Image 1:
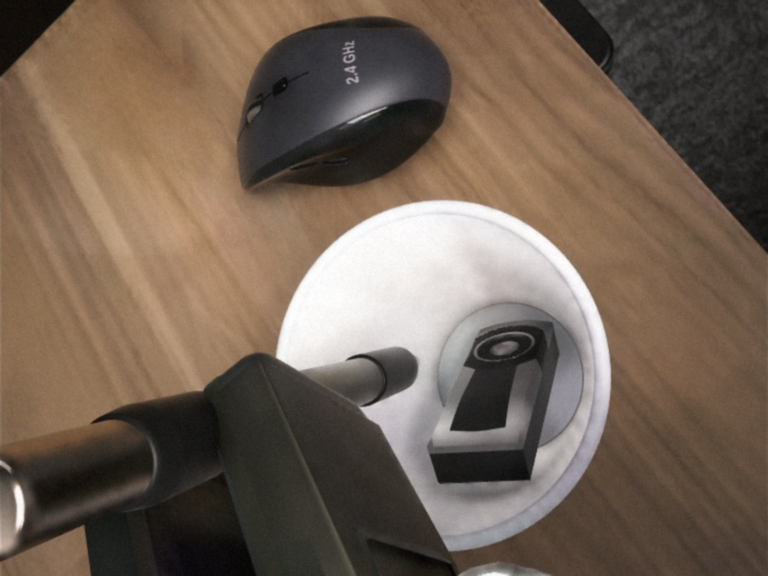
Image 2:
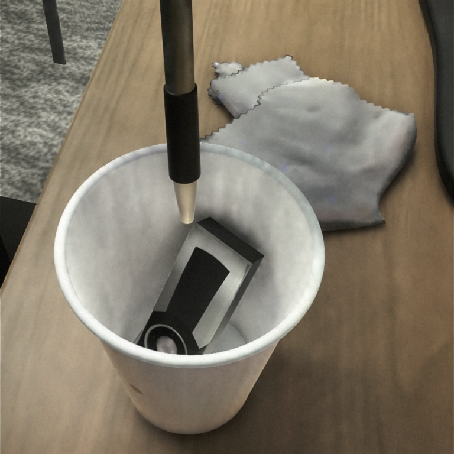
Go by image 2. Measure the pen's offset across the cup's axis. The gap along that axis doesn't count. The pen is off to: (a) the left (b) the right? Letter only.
a
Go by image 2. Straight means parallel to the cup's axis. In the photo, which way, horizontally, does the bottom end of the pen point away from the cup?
Right
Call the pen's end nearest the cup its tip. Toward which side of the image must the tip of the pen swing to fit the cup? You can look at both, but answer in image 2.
Left
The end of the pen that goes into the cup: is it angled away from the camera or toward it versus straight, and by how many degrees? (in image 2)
Toward the camera, 10.3°
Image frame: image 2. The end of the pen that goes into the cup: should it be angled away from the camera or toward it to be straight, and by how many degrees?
Away from the camera, 10.3°
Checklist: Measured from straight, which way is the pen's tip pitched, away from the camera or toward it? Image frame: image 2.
The tip is pitched 10.3° toward the camera.
